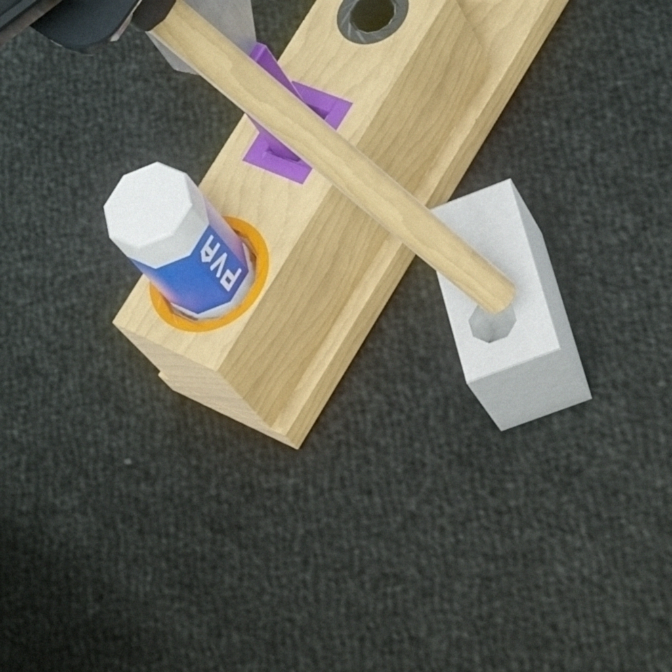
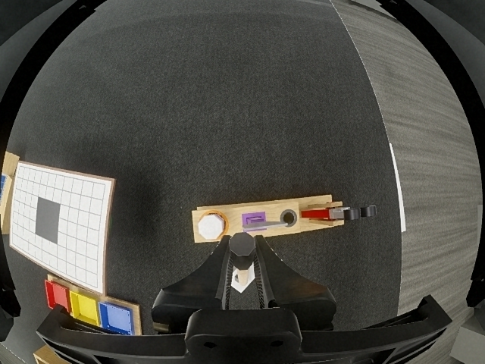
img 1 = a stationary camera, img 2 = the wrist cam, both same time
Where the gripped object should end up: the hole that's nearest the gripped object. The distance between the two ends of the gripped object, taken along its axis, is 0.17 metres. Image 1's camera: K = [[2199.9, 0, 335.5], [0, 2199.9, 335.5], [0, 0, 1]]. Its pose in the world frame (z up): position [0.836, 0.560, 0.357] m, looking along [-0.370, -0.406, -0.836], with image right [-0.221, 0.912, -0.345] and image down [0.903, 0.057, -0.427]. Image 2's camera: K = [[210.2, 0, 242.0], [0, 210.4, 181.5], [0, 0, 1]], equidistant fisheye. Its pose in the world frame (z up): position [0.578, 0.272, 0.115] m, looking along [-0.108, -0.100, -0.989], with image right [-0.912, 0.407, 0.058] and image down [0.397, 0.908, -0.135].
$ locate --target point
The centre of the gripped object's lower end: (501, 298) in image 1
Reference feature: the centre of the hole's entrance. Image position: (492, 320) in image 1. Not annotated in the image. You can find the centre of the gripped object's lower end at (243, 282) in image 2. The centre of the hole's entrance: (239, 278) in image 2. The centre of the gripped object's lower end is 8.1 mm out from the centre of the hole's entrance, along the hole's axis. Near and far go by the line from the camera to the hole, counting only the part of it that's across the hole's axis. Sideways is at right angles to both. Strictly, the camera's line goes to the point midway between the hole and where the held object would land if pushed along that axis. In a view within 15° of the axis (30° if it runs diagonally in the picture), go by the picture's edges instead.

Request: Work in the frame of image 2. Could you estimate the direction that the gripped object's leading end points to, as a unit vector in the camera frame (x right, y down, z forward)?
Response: [0.01, 0.56, 0.83]
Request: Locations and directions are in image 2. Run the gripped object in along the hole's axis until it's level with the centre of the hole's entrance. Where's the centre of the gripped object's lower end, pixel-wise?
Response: (242, 280)
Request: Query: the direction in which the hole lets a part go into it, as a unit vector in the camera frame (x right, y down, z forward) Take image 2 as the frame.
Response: [-0.06, 0.13, 0.99]
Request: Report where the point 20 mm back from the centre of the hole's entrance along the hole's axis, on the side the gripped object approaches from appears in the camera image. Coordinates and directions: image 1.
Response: (470, 287)
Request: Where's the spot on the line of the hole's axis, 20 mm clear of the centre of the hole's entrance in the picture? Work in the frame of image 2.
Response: (240, 283)
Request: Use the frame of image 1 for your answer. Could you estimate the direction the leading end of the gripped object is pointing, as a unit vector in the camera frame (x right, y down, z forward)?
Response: [0.67, 0.52, 0.53]
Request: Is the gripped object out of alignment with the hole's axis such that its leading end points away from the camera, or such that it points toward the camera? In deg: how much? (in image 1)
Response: Toward, 23°
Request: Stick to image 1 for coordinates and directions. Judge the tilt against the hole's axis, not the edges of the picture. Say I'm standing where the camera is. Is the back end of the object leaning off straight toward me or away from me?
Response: Away
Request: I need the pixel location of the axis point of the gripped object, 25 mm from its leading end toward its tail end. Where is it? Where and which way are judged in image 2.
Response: (243, 279)
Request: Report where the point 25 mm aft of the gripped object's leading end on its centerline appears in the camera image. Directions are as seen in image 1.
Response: (441, 247)
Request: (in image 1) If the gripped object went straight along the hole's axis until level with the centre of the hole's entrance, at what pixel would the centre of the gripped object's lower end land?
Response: (510, 311)
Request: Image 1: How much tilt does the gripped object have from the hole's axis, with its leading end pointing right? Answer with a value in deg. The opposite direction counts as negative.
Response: 14
